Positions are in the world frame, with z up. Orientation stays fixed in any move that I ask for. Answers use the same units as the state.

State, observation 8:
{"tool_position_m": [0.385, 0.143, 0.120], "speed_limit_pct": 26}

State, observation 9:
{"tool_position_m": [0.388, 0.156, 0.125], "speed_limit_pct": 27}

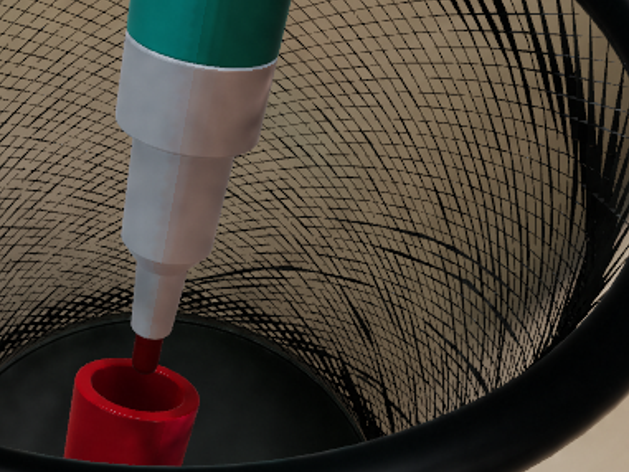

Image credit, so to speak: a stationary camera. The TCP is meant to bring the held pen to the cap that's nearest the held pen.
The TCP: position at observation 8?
[0.385, 0.143, 0.120]
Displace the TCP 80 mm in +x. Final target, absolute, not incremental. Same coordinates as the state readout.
[0.468, 0.156, 0.125]
